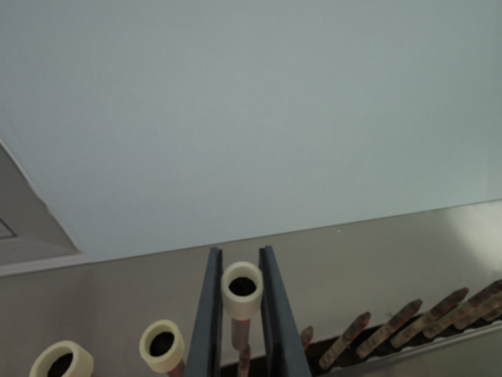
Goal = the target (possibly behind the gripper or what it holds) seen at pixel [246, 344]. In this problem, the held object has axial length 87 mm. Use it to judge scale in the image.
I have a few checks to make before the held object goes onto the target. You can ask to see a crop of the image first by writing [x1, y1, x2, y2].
[200, 277, 300, 377]
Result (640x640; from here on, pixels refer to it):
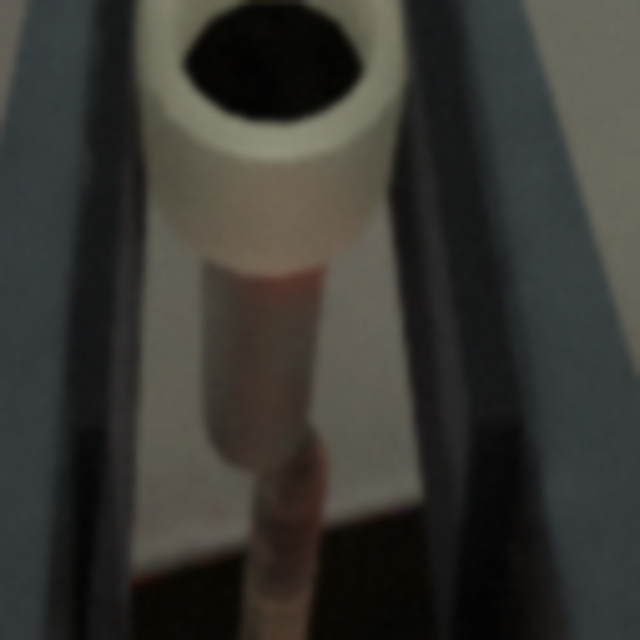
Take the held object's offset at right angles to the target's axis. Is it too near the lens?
No
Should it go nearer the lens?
Yes
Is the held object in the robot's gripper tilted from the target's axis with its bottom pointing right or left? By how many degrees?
0 deg
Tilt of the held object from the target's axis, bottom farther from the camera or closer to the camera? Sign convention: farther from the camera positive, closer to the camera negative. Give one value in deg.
0
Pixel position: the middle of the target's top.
[296, 433]
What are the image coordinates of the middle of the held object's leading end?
[256, 410]
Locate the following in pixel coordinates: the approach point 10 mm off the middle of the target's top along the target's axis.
[299, 403]
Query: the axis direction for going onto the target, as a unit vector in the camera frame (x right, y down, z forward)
[-0.05, 0.76, 0.65]
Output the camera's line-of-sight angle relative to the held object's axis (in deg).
17
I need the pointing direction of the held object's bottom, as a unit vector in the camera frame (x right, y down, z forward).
[-0.05, 0.76, 0.65]
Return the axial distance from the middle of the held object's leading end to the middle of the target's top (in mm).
1.7
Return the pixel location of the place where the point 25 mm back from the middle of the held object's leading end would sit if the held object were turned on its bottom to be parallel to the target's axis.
[262, 327]
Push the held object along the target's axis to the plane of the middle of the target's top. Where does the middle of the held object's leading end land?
[256, 415]
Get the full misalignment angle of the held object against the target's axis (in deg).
0
